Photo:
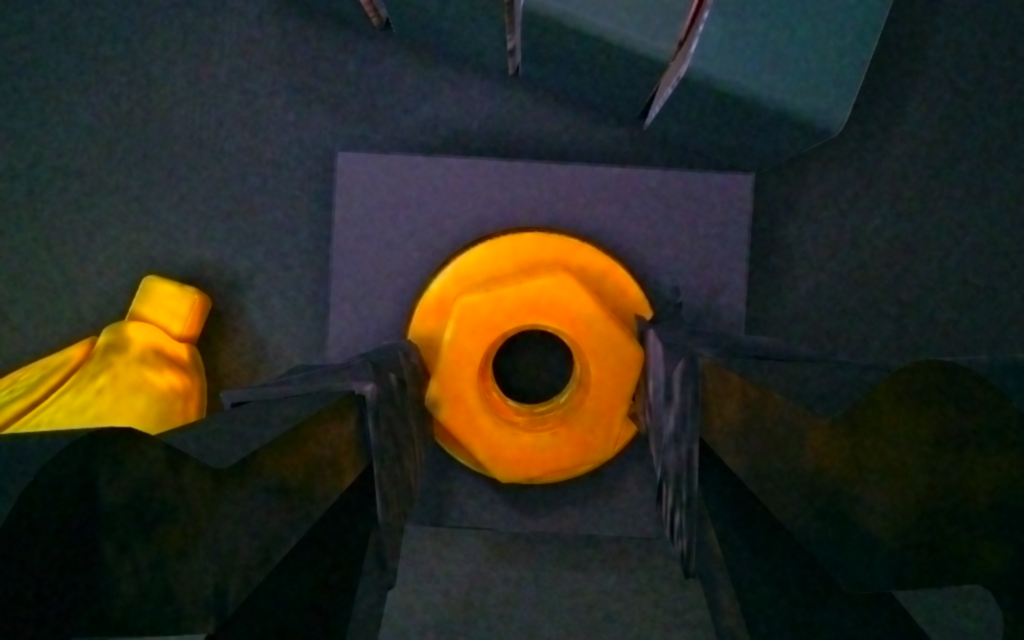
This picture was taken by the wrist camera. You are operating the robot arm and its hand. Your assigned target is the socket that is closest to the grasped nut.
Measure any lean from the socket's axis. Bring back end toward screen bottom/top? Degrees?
Toward screen top, 7°

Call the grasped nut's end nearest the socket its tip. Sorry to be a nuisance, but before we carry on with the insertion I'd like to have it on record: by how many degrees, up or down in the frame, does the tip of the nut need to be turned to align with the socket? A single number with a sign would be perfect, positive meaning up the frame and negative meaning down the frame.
-7°

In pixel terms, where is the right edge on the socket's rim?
(659, 354)

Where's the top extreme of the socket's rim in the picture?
(531, 226)

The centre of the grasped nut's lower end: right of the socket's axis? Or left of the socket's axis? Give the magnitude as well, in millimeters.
Right, 0.1 mm

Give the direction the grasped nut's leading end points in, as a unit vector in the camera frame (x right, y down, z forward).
[0.01, -0.15, 0.99]

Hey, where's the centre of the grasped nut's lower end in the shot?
(532, 359)

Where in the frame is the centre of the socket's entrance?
(531, 354)

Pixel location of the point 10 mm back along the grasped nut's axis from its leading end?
(534, 375)

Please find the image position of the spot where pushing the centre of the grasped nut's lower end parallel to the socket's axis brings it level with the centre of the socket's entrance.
(532, 356)

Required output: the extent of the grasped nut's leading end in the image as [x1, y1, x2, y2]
[405, 231, 660, 481]

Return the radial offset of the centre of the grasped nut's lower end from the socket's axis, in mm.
0.3 mm
